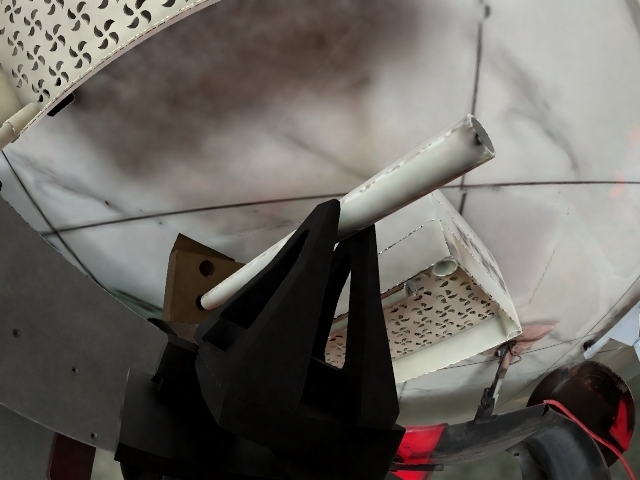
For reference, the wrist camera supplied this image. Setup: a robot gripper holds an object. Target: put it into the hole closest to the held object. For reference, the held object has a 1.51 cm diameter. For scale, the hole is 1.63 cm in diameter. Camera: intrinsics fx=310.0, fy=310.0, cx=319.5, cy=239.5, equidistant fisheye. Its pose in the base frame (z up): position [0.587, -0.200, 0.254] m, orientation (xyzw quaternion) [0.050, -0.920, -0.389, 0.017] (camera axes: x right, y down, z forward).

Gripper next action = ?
Tilt the object's back end 8.1° down in the image and 2.6° farther from the camera, pivoting on its leading end. Then push it straight in.

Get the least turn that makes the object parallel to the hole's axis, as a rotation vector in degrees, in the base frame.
[-6, 2, -6]

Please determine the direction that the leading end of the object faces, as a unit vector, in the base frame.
[0.51, 0.82, -0.26]
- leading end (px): (208, 301)
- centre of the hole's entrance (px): (203, 302)
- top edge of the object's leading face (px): (207, 293)
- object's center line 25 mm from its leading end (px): (216, 296)
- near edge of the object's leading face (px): (200, 302)
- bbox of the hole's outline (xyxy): [195, 294, 211, 311]
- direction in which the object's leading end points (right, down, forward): [-0.59, 0.34, 0.73]
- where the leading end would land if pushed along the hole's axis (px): (203, 302)
